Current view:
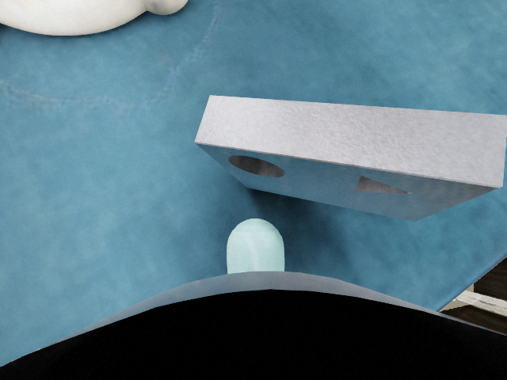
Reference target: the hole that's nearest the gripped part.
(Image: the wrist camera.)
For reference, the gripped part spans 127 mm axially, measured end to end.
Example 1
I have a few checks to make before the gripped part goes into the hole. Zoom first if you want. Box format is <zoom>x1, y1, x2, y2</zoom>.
<zoom>190, 130, 360, 300</zoom>
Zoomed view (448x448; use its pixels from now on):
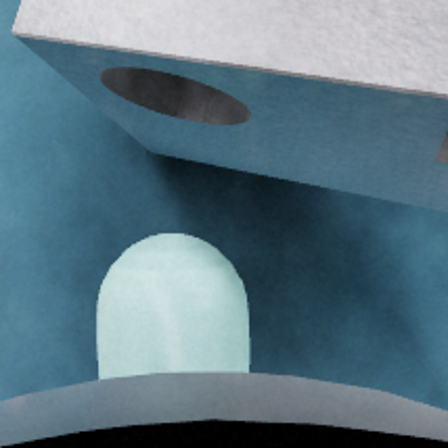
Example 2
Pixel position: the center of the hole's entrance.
[174, 98]
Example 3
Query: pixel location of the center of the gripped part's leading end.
[170, 233]
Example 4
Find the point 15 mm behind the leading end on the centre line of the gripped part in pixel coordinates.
[172, 303]
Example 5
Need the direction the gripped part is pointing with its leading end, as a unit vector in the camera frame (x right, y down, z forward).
[-0.02, -1.00, 0.08]
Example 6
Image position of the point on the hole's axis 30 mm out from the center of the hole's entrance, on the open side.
[138, 229]
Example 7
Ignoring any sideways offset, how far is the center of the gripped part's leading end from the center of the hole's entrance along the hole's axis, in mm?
29 mm
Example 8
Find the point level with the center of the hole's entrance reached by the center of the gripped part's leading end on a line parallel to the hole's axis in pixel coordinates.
[203, 108]
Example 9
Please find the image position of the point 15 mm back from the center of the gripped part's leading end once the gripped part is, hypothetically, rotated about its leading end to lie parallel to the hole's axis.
[152, 301]
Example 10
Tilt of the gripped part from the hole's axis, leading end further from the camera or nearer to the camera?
nearer
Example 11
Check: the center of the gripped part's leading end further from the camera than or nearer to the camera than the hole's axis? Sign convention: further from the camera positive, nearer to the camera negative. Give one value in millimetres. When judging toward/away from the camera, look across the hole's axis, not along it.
+2
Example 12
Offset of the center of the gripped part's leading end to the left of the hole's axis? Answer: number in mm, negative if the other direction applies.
-7
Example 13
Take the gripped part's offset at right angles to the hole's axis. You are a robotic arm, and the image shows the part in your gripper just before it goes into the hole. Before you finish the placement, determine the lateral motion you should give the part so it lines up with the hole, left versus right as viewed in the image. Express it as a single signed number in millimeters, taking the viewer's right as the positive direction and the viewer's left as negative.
-7 mm
